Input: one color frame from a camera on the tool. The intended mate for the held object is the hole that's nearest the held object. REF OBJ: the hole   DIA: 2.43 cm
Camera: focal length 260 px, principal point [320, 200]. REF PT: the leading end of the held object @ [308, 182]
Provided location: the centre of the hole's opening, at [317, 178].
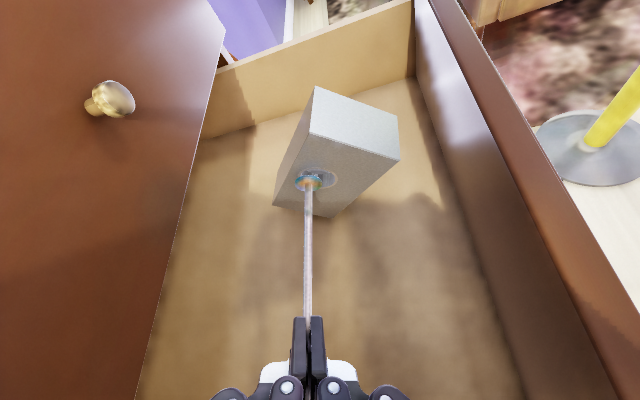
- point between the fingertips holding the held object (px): [307, 331]
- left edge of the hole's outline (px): [300, 176]
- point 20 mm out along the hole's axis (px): [315, 204]
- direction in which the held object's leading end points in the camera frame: [-0.01, -0.88, 0.47]
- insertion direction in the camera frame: [0.07, -0.89, 0.45]
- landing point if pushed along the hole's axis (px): [308, 178]
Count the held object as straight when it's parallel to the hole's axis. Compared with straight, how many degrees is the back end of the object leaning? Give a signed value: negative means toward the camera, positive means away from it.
-2°
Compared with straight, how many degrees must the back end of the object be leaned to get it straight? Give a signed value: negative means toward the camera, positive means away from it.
+2°
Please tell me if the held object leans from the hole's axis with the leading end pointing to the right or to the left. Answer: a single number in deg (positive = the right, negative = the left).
-5
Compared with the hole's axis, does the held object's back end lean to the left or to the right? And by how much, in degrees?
right, 5°
